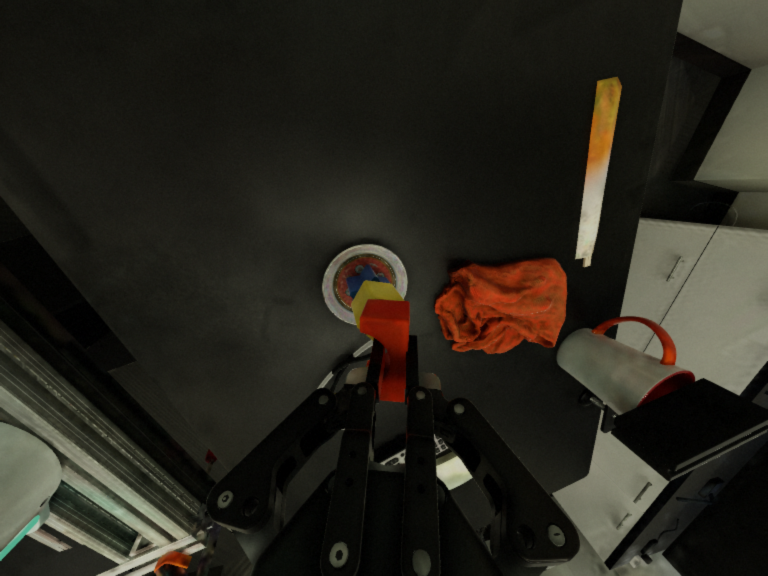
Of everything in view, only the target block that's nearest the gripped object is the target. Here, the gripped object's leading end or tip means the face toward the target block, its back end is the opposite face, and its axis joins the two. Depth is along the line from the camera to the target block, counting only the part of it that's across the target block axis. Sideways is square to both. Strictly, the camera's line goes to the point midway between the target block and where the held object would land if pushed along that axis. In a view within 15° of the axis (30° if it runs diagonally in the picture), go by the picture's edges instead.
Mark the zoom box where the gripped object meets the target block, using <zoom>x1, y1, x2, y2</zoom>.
<zoom>310, 240, 450, 380</zoom>
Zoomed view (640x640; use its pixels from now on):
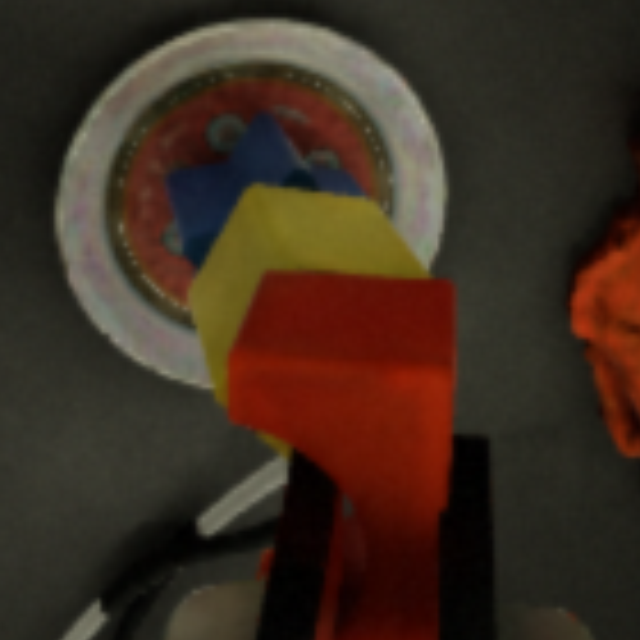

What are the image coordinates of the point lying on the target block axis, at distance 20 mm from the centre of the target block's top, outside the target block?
[374, 437]

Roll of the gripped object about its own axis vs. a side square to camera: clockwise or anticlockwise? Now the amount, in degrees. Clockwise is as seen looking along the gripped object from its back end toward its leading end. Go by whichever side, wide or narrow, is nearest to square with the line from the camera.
anticlockwise, 7°

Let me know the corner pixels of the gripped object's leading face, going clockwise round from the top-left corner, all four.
[261, 266], [455, 277], [436, 610], [263, 597]

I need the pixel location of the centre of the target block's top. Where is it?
[341, 372]

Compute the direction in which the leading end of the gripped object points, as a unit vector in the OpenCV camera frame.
[0.10, -0.34, 0.94]

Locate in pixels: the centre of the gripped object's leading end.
[353, 447]

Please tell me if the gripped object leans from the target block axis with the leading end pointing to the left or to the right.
right

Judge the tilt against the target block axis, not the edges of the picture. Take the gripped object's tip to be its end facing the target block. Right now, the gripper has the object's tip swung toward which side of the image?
Right

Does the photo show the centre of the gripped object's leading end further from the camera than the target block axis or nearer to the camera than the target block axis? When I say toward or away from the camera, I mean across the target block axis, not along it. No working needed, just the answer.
further

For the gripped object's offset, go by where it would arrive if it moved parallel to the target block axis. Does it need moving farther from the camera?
No.

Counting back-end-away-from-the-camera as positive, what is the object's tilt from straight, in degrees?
-10 degrees

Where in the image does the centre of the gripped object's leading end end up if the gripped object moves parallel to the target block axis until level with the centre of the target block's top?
[339, 418]

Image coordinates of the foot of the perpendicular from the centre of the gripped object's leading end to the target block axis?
[355, 399]
